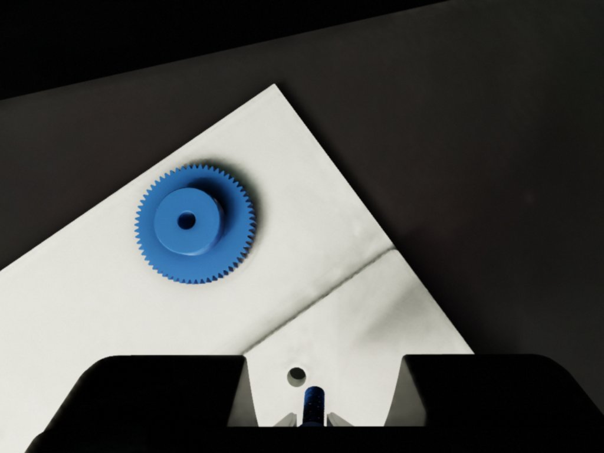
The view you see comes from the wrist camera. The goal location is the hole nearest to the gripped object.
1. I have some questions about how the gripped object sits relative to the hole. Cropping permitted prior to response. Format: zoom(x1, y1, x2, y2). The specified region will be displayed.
zoom(250, 330, 350, 430)
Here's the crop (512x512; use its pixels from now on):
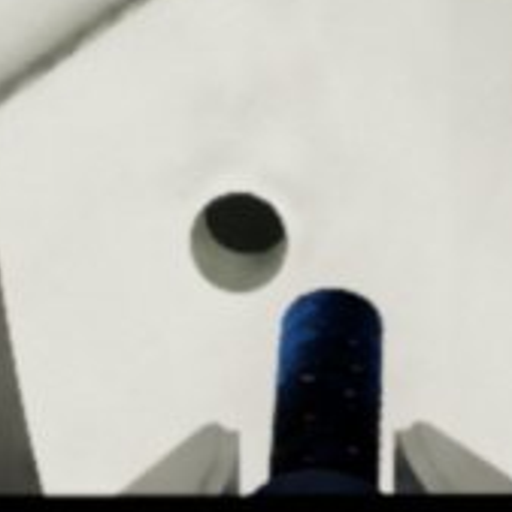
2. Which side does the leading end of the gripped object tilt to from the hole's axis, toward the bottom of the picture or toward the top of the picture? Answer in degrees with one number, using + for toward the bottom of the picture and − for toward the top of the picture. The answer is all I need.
-28
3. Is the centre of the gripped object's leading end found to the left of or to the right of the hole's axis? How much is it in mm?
right, 9 mm
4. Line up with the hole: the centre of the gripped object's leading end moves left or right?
left
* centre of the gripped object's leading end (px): [332, 324]
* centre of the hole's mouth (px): [238, 241]
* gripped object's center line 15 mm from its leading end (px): [324, 474]
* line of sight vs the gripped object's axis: 43°
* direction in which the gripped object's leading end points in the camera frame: [0.07, -0.35, 0.93]
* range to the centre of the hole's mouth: 20.6 cm
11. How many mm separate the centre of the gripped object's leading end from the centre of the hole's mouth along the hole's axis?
Unclear when looking along the axis: probably 17 to 39 mm. A side view would settle it.
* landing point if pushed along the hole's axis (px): [337, 244]
